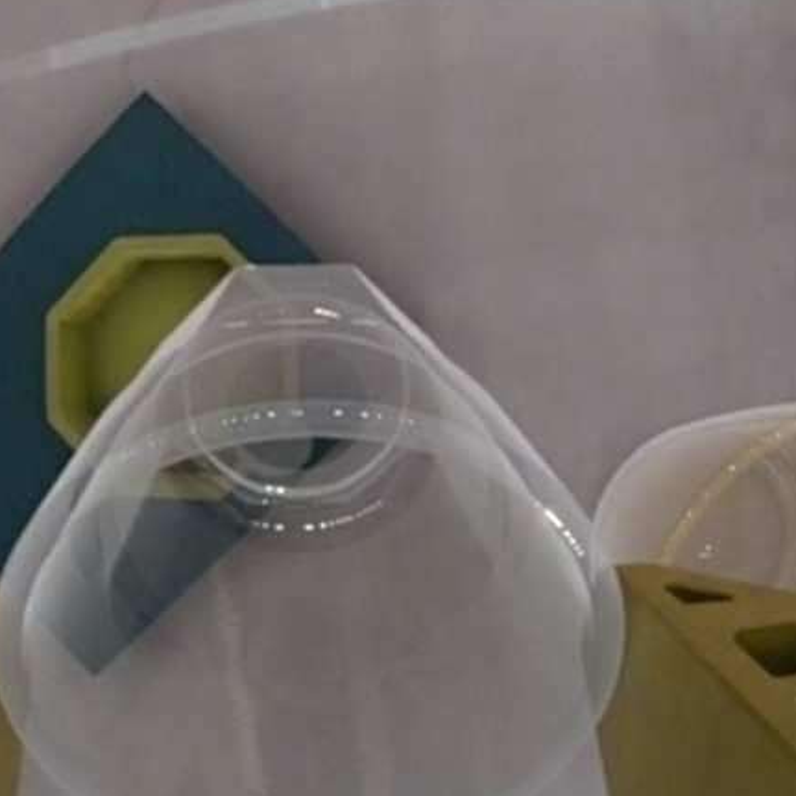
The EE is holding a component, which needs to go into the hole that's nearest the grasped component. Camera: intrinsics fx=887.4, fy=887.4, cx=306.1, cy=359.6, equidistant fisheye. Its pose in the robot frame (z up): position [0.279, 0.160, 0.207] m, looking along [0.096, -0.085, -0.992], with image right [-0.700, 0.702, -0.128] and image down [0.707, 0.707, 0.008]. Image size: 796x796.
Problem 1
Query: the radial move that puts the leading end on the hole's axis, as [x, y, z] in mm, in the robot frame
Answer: [19.5, -24.2, 0.0]
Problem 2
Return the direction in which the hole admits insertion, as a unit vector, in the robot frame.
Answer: [0.00, 0.00, -1.00]
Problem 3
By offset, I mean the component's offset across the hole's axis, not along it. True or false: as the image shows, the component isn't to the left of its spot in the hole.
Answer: True
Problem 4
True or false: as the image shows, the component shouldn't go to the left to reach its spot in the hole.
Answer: False
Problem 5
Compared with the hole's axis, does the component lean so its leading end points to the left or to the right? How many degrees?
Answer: left, 8°
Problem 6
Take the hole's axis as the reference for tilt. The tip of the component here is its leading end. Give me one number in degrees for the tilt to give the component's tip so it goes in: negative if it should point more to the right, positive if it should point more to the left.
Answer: -8°
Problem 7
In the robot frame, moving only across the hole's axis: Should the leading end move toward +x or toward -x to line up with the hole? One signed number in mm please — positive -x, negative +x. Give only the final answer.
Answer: -19.5
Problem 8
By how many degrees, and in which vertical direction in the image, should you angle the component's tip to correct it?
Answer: 22° down
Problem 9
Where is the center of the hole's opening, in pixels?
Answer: (167, 367)
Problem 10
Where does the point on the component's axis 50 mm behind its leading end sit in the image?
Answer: (304, 566)
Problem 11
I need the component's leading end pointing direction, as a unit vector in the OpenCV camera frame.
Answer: [-0.03, -0.39, 0.92]
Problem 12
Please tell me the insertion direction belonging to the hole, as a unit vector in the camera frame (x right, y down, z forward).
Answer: [0.13, -0.01, 0.99]
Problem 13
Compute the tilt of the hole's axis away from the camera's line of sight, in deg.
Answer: 16°
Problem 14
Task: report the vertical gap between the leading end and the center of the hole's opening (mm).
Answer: 28.5 mm
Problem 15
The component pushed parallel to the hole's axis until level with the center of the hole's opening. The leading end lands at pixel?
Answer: (316, 384)
